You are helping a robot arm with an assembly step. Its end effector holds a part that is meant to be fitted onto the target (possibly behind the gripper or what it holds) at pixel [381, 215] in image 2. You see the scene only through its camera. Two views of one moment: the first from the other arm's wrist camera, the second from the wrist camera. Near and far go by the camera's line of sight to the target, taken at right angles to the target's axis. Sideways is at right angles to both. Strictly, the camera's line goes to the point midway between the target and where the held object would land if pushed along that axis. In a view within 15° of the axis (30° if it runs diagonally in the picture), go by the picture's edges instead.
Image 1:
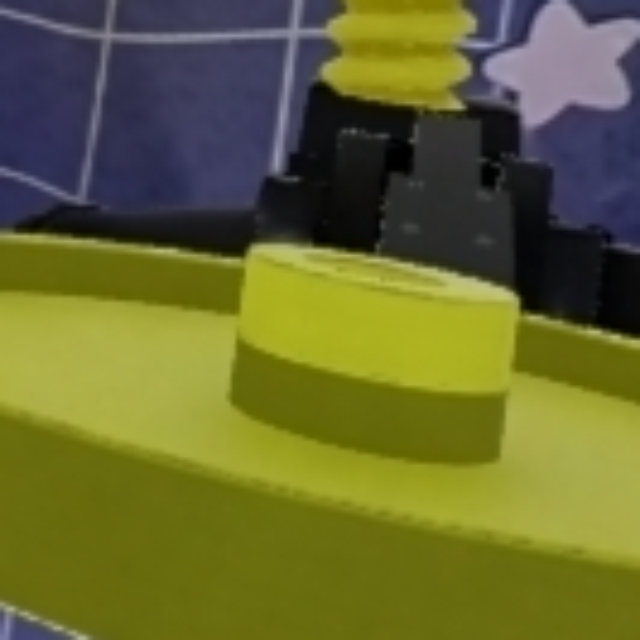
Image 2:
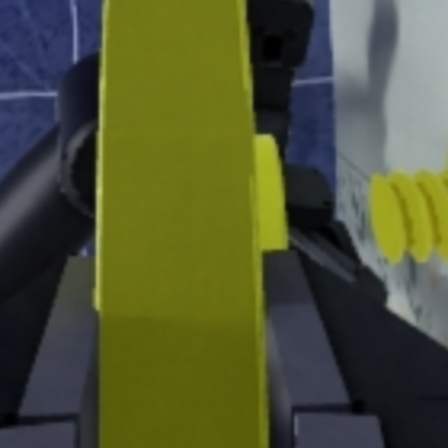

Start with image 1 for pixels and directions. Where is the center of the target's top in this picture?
(397, 99)

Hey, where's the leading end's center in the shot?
(381, 270)

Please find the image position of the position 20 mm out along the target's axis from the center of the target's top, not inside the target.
(382, 225)

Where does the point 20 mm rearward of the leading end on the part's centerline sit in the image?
(364, 398)

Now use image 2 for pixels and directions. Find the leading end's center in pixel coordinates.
(276, 220)

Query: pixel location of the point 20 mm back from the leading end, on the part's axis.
(194, 222)

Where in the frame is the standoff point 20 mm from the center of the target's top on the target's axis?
(303, 218)

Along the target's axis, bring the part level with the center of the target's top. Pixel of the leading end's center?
(384, 216)

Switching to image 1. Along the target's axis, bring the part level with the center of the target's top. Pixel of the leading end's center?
(401, 98)

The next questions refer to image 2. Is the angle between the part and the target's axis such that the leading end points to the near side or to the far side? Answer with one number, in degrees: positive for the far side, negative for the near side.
-3

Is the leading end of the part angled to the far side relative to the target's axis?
No
